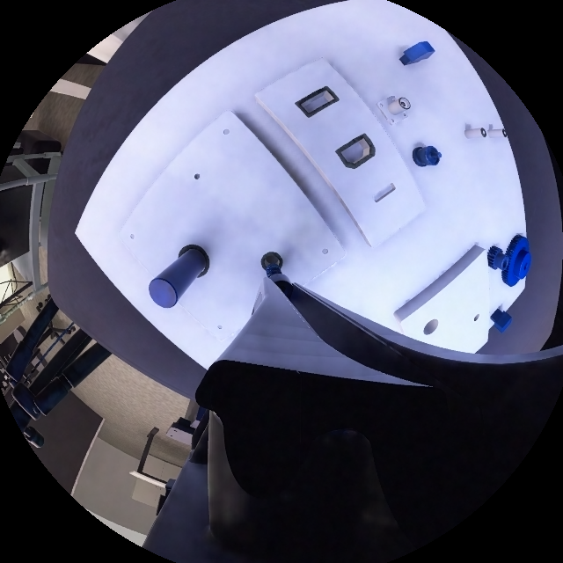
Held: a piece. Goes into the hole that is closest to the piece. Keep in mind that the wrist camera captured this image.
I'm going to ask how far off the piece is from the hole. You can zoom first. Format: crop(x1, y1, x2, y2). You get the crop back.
crop(220, 240, 320, 340)
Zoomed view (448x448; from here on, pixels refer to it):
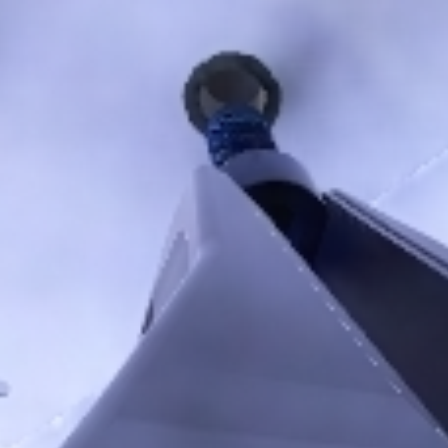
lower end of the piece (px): [236, 130]
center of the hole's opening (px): [232, 100]
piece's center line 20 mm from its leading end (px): [259, 200]
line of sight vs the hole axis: 20 deg
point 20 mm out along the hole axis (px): [227, 161]
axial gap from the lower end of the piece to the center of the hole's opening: 6.2 mm
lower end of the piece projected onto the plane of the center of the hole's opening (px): [237, 113]
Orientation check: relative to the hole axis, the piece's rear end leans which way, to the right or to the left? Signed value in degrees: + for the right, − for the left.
8
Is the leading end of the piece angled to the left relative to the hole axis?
yes
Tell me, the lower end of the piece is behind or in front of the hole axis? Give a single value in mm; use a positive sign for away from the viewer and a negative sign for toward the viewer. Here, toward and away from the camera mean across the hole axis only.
1.8
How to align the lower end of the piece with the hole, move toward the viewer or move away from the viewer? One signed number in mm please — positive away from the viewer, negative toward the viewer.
-1.8
